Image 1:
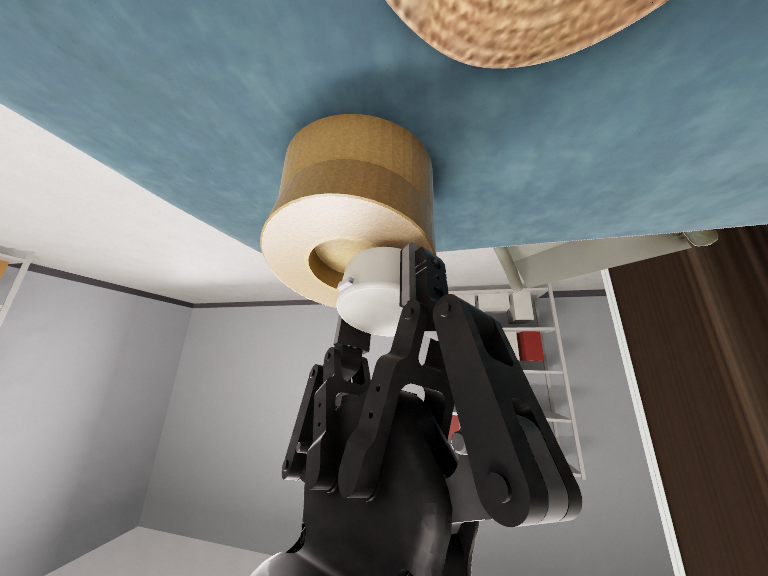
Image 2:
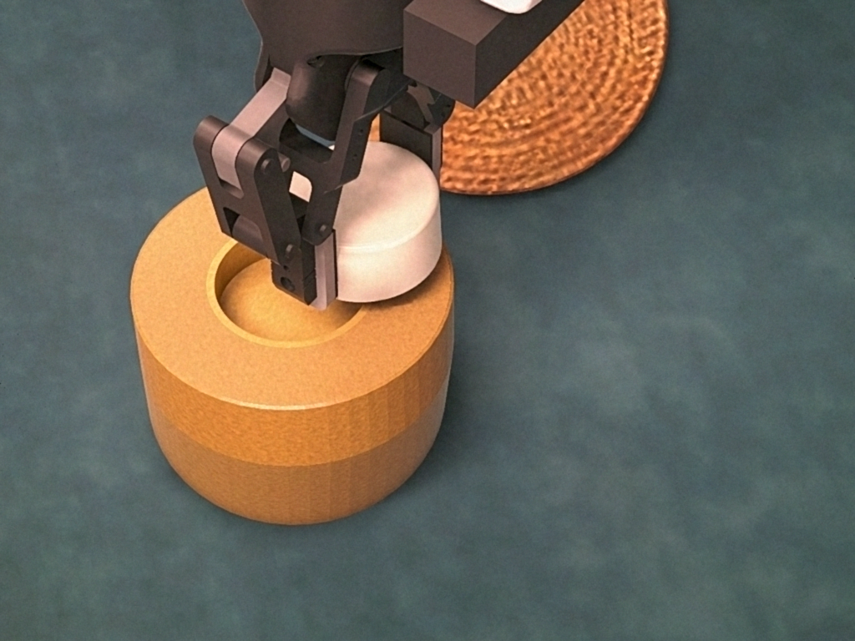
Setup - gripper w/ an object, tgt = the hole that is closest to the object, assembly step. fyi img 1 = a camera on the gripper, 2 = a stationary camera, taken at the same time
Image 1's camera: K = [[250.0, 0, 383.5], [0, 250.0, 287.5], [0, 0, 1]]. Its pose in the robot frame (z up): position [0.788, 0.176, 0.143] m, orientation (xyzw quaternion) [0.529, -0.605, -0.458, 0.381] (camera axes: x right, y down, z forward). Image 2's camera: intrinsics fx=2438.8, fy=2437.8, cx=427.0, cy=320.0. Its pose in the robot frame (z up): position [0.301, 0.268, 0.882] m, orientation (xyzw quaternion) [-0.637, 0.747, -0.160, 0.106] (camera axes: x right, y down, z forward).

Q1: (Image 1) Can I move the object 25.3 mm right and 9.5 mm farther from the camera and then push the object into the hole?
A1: Not yet. That move goes the wrong way. Tilt the object's rear end 2.1 degrees right and 2.1 degrees farther from the camera, pivoting on its leading end. Move the object 25.3 mm left and 9.5 mm farther from the camera. Then guide it straight in.
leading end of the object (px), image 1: (388, 278)
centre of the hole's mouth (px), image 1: (350, 269)
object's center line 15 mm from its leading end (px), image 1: (386, 298)
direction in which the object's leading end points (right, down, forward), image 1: [0.10, -0.79, 0.60]
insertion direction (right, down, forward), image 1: [0.07, -0.82, 0.57]
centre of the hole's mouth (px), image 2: (292, 281)
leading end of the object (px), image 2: (365, 246)
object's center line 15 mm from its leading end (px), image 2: (362, 216)
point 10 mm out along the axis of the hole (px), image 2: (290, 262)
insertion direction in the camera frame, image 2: [0.01, 0.64, 0.77]
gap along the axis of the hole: 10.6 mm
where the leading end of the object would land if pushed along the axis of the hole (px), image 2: (365, 266)
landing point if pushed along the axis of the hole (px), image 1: (389, 265)
